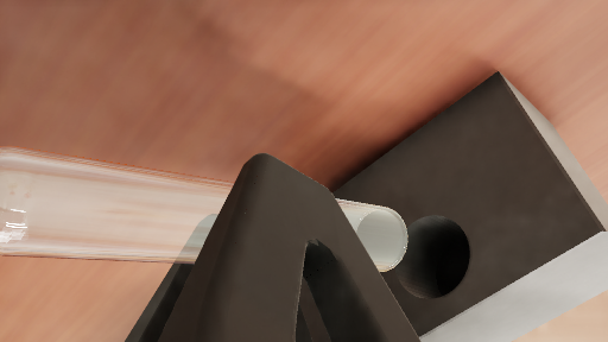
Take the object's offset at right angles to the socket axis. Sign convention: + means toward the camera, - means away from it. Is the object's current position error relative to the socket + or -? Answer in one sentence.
The error is -.
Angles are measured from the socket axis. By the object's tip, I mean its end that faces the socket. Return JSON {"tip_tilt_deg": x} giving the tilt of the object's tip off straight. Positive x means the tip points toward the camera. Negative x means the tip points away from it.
{"tip_tilt_deg": -2}
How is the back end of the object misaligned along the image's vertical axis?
Tilted down
